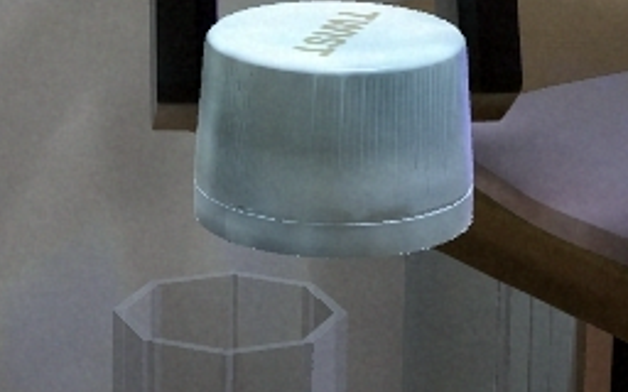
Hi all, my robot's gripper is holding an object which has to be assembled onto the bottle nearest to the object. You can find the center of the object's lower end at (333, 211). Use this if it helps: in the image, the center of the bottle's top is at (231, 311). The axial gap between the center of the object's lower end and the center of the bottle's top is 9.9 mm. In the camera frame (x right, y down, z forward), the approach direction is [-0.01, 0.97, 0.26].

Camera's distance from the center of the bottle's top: 38.0 cm
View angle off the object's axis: 70.9°
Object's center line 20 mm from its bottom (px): (337, 46)
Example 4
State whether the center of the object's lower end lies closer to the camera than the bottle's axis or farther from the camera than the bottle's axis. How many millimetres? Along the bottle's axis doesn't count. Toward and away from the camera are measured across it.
Farther, 6.5 mm
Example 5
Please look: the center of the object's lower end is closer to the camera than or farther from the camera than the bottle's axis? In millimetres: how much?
Farther, 6.5 mm
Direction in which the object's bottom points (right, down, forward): [-0.02, 0.97, 0.26]
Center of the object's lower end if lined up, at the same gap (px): (231, 229)
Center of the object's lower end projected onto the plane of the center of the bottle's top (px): (331, 292)
